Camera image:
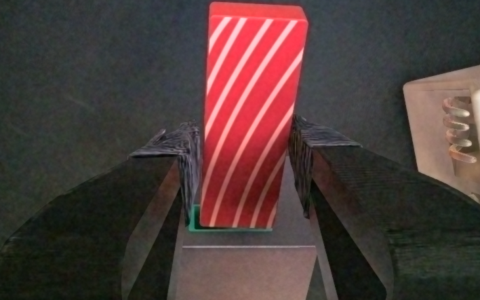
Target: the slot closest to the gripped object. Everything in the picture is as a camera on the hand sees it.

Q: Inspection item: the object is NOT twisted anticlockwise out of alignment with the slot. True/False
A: True

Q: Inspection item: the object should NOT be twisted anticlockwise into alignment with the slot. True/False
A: False

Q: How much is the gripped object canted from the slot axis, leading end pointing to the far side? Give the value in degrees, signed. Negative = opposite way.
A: 0

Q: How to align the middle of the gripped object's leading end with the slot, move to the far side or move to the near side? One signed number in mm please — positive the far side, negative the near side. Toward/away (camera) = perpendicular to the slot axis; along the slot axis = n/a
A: 12.8

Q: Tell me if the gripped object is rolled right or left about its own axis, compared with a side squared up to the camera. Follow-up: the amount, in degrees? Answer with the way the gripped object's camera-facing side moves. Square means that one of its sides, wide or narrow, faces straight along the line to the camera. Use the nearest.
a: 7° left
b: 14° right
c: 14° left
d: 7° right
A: d

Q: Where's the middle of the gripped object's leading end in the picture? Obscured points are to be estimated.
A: [236, 217]

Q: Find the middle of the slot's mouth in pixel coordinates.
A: [229, 217]

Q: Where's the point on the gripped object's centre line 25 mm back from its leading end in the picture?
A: [242, 161]

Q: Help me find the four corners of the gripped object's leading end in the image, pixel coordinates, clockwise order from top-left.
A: [200, 205], [270, 208], [273, 229], [199, 227]

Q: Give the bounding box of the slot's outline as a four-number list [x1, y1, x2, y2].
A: [194, 206, 266, 229]

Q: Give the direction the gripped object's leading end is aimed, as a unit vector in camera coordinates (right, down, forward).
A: [-0.06, 0.83, 0.56]

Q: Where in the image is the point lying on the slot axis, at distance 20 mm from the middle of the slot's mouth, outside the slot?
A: [233, 177]

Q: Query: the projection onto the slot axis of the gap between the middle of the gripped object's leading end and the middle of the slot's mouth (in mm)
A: 13.1

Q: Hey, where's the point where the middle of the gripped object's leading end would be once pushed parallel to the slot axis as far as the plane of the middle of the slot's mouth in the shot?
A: [233, 243]

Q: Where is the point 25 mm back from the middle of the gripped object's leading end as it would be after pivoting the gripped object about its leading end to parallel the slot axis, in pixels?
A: [242, 160]

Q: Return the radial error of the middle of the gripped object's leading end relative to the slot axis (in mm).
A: 13.0
